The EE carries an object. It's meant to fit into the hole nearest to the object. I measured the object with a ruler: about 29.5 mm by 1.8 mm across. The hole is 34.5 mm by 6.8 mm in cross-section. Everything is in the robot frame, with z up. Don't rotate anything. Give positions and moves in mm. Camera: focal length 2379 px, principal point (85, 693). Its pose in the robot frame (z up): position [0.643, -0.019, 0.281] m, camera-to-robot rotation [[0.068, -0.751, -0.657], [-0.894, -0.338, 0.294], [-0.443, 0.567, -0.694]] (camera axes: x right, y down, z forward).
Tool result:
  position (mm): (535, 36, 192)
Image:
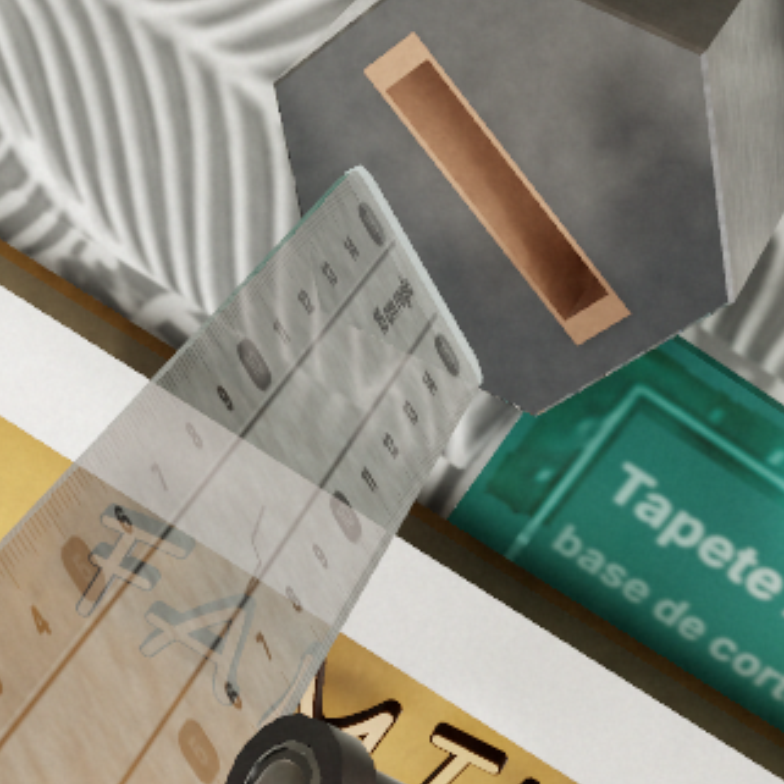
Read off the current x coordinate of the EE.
535
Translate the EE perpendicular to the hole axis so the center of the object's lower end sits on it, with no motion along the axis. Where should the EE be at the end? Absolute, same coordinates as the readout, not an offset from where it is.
(545, 30, 192)
